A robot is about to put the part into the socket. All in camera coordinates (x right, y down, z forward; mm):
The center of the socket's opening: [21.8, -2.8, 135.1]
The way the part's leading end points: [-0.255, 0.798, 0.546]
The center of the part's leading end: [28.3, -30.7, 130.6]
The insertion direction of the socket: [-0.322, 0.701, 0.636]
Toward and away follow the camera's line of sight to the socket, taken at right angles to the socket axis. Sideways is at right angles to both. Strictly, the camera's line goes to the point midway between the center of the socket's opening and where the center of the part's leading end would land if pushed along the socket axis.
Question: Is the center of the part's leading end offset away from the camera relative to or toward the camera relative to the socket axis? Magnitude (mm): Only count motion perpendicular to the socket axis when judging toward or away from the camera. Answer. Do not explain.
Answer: Away, 13.6 mm

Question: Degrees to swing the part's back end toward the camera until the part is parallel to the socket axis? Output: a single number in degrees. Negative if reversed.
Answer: 5

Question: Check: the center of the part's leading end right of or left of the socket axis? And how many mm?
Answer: Left, 7.6 mm

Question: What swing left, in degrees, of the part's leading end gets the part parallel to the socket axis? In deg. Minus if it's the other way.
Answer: 7
